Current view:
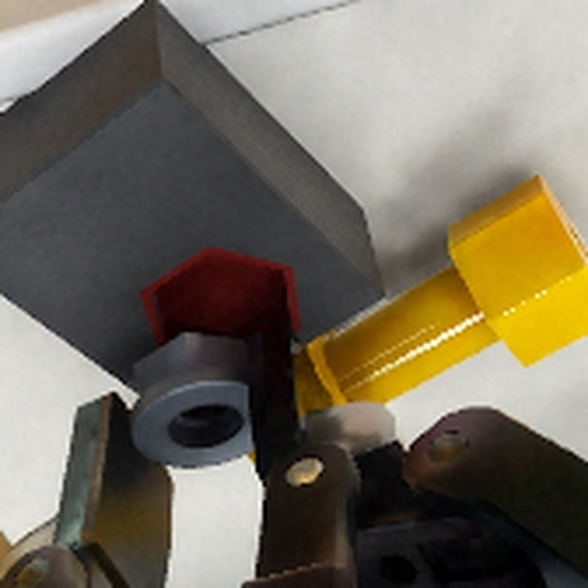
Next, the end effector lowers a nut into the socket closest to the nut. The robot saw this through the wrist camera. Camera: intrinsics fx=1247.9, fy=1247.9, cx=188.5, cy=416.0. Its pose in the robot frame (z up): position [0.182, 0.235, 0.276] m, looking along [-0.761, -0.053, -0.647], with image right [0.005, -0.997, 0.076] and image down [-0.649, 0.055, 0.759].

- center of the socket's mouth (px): (221, 310)
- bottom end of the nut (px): (193, 369)
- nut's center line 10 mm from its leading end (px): (203, 418)
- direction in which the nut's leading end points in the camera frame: [-0.16, -0.80, 0.57]
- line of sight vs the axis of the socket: 45.1 degrees
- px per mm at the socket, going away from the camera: 4.4
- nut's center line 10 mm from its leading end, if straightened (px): (198, 415)
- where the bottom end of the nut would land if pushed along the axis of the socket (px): (191, 352)

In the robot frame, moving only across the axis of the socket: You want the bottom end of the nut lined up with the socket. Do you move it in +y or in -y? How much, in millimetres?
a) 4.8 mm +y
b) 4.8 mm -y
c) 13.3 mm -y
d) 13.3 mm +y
b

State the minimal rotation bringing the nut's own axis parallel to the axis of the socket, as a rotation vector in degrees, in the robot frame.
[-5, 5, 0]

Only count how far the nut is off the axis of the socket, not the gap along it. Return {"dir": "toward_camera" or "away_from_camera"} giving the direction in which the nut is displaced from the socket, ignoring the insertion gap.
{"dir": "away_from_camera"}

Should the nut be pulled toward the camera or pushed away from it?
pulled

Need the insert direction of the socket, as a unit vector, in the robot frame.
[0.00, 0.00, -1.00]

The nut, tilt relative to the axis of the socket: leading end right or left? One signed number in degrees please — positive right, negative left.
-4.2

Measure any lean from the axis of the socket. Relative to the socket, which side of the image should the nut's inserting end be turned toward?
Right

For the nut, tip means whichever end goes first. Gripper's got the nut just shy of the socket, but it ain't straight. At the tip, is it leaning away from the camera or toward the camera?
Toward

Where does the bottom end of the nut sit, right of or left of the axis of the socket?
left

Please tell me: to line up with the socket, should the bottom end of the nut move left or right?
right

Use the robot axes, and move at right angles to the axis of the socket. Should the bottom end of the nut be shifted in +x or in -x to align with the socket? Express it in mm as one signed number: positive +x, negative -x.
9.4
